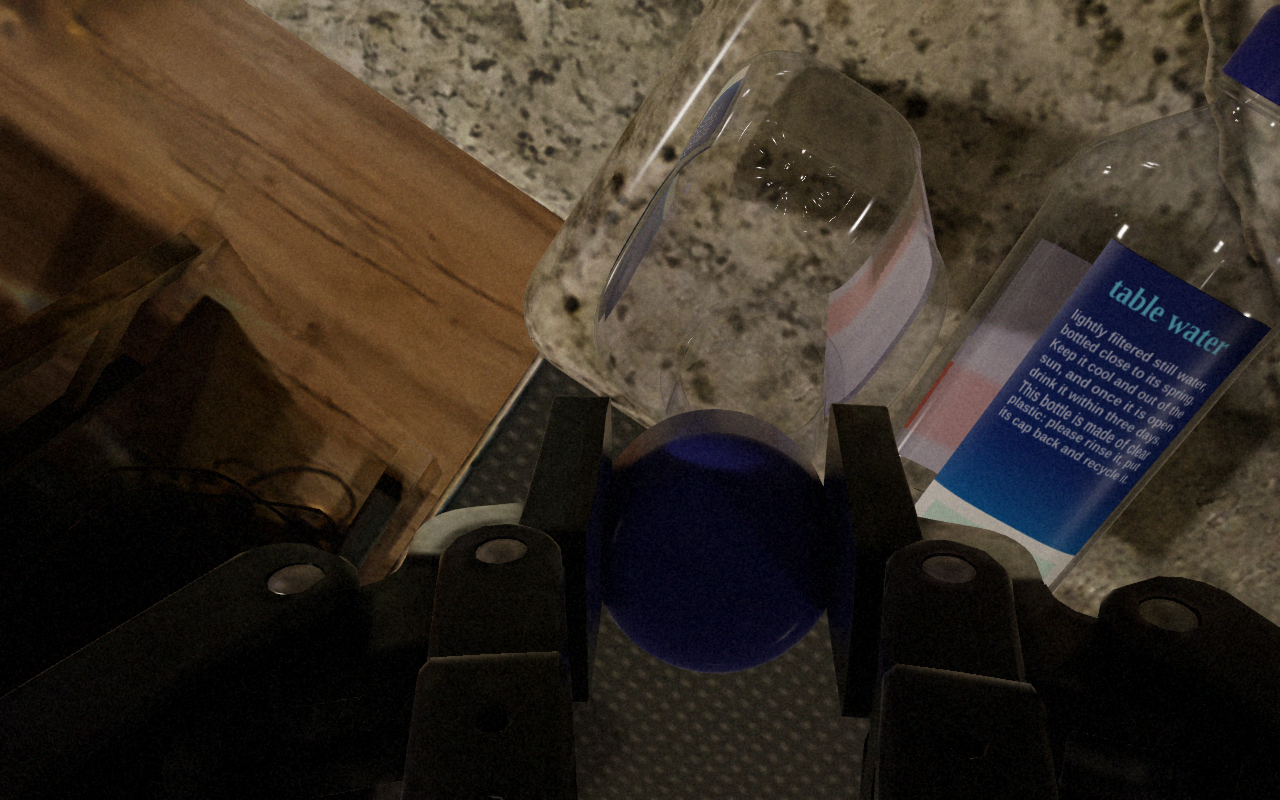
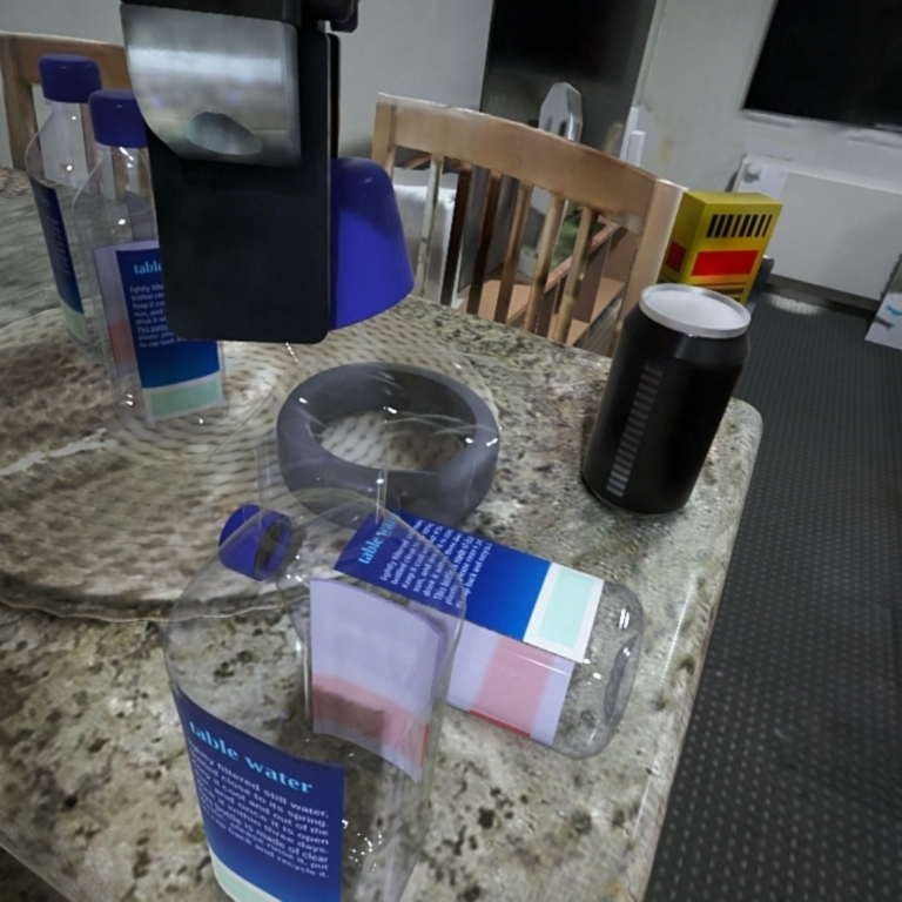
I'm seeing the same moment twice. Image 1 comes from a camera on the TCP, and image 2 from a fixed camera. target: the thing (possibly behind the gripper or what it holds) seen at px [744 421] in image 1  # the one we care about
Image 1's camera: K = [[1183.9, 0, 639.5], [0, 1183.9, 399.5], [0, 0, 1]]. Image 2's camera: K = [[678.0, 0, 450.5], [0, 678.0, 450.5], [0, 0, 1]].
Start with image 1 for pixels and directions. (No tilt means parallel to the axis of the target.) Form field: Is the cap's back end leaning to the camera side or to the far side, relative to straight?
The back end leans 17° to the camera side.
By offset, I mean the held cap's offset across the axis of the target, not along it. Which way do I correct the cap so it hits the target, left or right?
right
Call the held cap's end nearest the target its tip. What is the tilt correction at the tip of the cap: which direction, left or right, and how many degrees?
Right, 4°
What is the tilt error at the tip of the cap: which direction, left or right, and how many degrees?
Left, 4°
